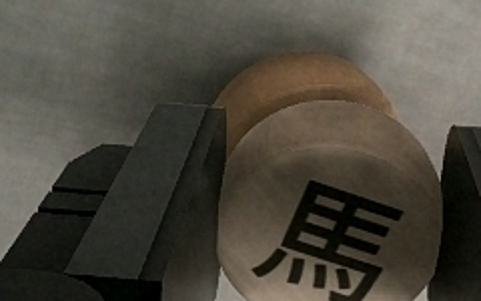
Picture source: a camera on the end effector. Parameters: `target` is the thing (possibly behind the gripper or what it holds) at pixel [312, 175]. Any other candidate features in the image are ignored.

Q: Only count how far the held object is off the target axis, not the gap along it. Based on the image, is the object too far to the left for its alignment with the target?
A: No

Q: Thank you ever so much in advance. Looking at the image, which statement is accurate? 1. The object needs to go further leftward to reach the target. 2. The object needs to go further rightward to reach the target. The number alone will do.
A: 1

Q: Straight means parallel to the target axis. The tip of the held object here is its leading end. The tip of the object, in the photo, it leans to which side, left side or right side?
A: right

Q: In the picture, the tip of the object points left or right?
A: right

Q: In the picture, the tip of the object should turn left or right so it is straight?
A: left

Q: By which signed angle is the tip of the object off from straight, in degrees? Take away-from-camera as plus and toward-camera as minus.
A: +7°

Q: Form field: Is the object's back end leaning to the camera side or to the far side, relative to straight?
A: The back end leans 7° to the camera side.

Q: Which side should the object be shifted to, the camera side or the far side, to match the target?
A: The far side, 2 mm.
